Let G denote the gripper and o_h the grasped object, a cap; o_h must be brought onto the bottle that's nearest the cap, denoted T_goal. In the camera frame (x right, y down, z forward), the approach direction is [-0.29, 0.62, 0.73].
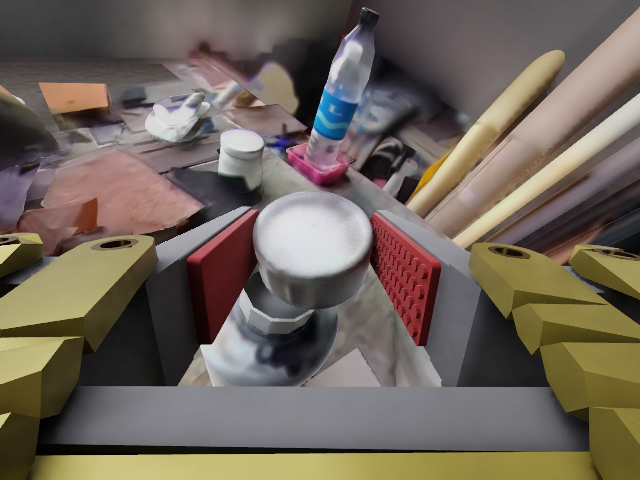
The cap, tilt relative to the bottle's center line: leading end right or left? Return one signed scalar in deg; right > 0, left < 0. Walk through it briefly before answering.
Leading end at [313, 260]
20 mm back along its center line: [314, 229]
If it were straight, that would be at [327, 231]
The difference has a component of 12.8 px left
At about 2.56 px/mm, that's 12.8 / 2.56 = 5.0 mm
Its top leans asin(5.0 / 20) = 14° that way, so its leading end points right
So: 14
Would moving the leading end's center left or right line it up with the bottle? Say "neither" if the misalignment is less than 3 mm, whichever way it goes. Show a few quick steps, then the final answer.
Leading end at [313, 260], bottle at [283, 282]
Gap along the axis ≈ 23.6 mm
Pushed straight on, it lands at [301, 285]
Its miss has a component of 17.8 px right
Scale that way ≈ 1.93 px/mm
Offset = 17.8 / 1.93 = 9.2 mm
So: Left
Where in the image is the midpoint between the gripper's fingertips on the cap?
[314, 234]
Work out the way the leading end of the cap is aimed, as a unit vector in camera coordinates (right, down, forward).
[-0.03, 0.65, 0.76]
